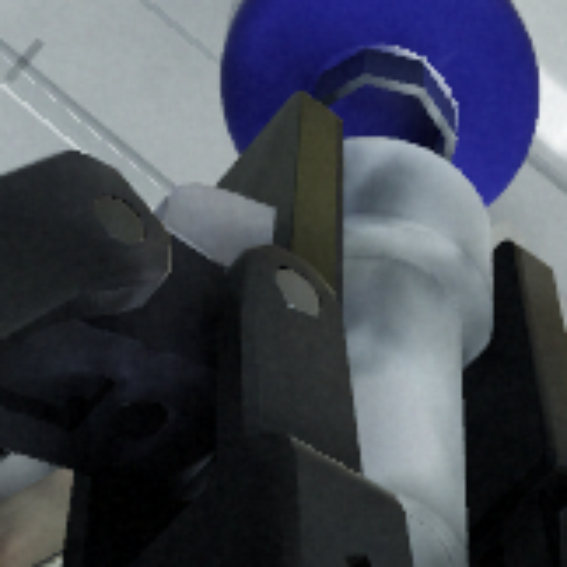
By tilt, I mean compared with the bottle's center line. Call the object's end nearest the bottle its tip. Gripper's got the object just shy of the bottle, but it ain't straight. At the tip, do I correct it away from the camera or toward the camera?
Away

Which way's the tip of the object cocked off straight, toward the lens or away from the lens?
Toward

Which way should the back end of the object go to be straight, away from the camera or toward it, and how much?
Toward the camera, 12.0 degrees.
